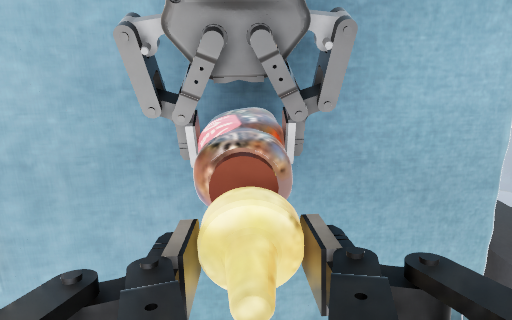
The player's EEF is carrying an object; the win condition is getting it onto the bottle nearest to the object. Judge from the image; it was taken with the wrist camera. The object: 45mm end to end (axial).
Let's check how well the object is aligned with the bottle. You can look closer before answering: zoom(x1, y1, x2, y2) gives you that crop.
zoom(140, 100, 360, 320)
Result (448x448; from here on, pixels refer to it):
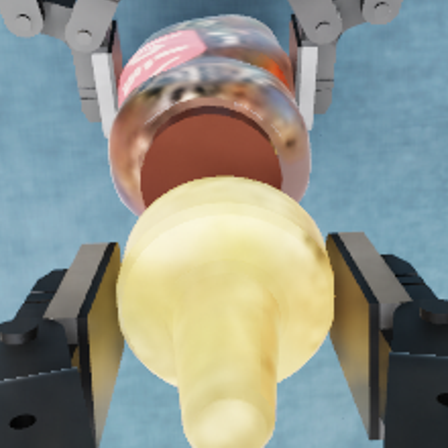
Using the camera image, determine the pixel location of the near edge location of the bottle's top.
(207, 114)
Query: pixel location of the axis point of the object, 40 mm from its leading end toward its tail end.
(229, 397)
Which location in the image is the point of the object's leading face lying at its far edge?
(230, 357)
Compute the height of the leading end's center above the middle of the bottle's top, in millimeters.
40.3 mm
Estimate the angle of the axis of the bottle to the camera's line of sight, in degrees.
20.6 deg
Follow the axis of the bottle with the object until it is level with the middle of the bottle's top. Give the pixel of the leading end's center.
(219, 196)
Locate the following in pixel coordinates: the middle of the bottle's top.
(211, 183)
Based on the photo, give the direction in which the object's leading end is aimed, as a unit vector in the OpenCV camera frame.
[-0.03, -0.29, 0.96]
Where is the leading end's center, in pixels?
(225, 269)
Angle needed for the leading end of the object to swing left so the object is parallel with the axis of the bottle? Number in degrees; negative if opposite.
+1.0
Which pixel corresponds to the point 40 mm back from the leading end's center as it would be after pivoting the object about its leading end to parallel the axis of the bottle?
(233, 391)
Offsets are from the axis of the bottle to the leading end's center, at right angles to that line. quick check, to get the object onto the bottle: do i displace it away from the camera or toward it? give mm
toward the camera, 3.8 mm
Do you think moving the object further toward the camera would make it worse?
No
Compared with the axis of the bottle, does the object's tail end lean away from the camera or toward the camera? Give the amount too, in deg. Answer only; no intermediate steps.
Away, 1.3 deg
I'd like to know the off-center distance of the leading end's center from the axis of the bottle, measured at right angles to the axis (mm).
4.3 mm
